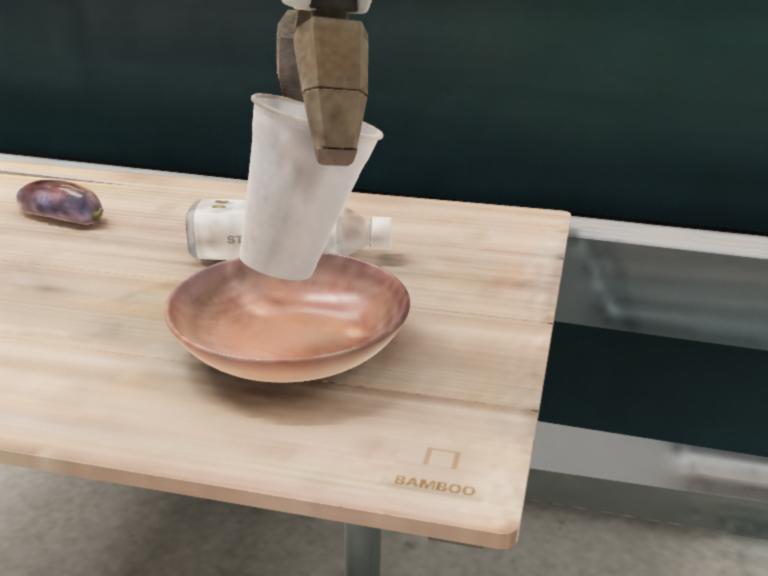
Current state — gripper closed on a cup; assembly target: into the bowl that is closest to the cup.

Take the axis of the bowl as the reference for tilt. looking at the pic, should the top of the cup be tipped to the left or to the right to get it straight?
left
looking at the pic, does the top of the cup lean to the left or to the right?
right
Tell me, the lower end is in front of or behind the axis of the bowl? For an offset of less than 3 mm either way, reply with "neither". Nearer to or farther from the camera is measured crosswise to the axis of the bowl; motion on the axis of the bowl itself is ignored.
In front
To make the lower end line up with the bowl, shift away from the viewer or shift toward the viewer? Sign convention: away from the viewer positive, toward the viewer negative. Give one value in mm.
16.2
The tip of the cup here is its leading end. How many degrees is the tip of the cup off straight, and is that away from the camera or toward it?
6.3°, toward the camera
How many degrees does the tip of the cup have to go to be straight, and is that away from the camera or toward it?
6.3°, away from the camera
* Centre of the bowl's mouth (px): [288, 298]
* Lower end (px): [275, 265]
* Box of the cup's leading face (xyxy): [239, 251, 311, 280]
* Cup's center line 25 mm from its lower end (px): [283, 237]
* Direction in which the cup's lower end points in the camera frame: [-0.29, 0.91, 0.29]
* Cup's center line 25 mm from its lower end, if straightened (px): [274, 237]
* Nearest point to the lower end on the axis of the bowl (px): [286, 257]
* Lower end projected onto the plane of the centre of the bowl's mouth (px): [277, 307]
